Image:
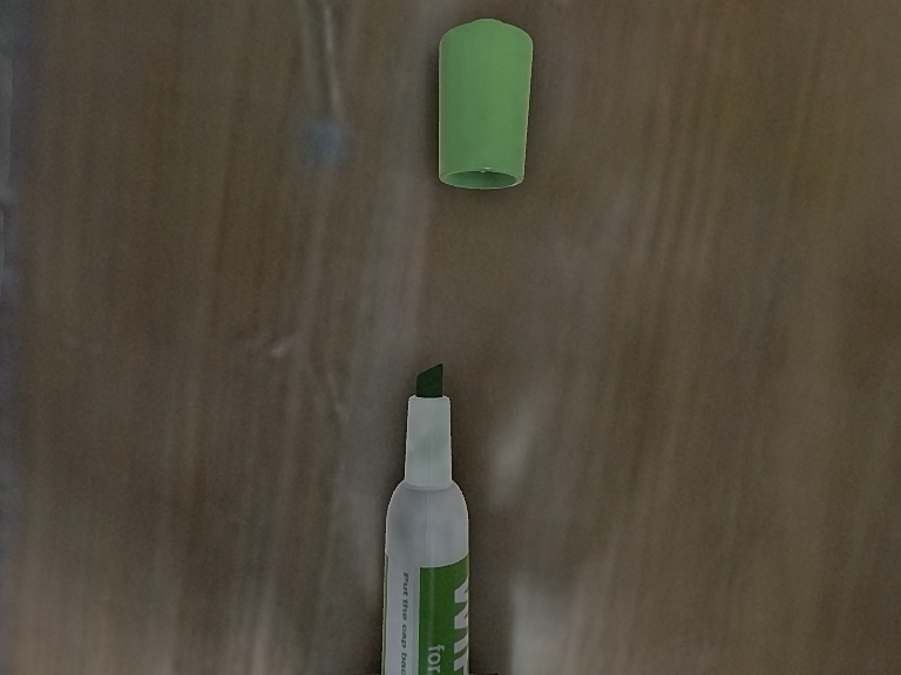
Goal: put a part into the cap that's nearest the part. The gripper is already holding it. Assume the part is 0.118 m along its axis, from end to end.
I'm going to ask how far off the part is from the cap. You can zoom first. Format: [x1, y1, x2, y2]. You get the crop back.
[170, 70, 620, 520]
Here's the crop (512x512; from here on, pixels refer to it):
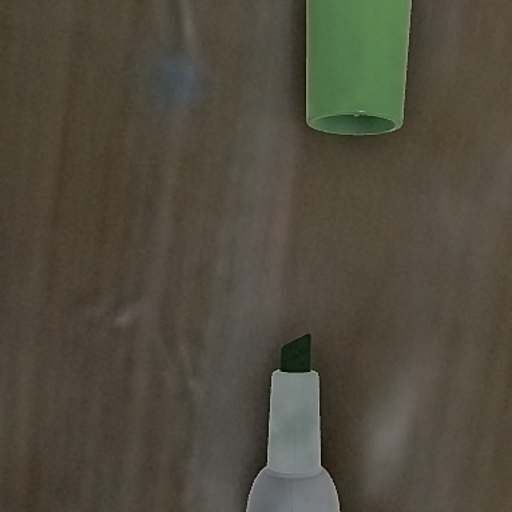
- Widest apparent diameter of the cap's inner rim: 83 px
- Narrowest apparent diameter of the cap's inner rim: 19 px
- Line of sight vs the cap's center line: 77 deg

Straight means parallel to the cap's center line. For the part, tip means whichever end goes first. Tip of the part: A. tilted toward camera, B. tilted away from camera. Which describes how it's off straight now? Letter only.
B

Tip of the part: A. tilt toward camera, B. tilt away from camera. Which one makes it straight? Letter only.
A
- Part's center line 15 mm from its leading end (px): (299, 420)
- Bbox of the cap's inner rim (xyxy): [313, 114, 395, 133]
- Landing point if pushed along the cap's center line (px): (307, 126)

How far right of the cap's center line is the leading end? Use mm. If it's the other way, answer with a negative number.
-7.7
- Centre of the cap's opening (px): (354, 124)

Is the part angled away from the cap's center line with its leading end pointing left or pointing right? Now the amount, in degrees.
1 deg left

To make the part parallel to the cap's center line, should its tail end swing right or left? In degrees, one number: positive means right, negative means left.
-1

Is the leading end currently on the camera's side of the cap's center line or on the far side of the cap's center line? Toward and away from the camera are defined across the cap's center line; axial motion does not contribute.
Far side

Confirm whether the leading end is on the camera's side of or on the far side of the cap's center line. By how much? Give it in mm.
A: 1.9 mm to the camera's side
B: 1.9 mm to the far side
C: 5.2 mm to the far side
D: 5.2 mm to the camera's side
B
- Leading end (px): (301, 333)
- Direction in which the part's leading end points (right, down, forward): [0.02, -1.00, -0.01]
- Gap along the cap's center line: 34.8 mm
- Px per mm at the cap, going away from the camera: 1.5
